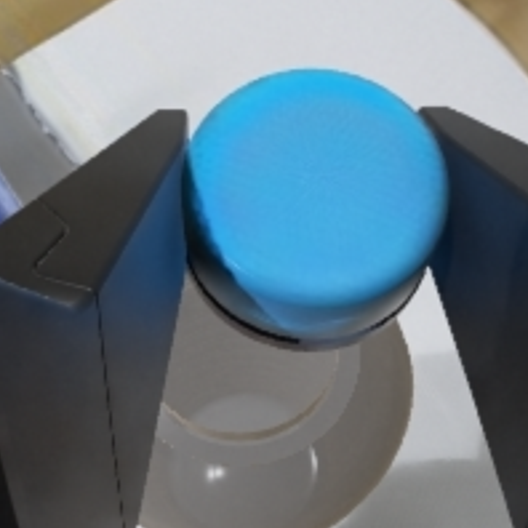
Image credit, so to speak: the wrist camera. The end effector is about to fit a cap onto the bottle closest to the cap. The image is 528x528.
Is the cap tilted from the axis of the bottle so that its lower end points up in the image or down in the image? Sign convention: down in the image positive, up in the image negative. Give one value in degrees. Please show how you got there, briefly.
Lower end at (305, 234)
10 mm back along its center line: (314, 199)
If it were straight, that would be at (313, 208)
The difference has a component of 9.7 px up in the image
At about 7.96 px/mm, that's 9.7 / 7.96 = 1.2 mm
Its back end leans asin(1.2 / 10) = 7° that way, so its lower end points down in the image
Answer: 7

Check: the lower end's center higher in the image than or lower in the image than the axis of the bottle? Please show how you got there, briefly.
Lower end at (305, 234), bottle at (239, 334)
Gap along the axis ≈ 4.7 mm
Pushed straight on, it lands at (301, 245)
Its miss has a component of 88.3 px up in the image
Scale that way ≈ 7.32 px/mm
Offset = 88.3 / 7.32 = 12.1 mm
Answer: Higher

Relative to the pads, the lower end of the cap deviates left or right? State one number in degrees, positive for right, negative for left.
-1
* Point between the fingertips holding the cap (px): (286, 147)
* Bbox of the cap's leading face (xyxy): [180, 129, 427, 351]
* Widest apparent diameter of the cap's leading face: 248 px
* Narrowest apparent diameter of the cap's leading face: 220 px
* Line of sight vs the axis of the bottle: 11 degrees
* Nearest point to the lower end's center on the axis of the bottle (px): (240, 327)
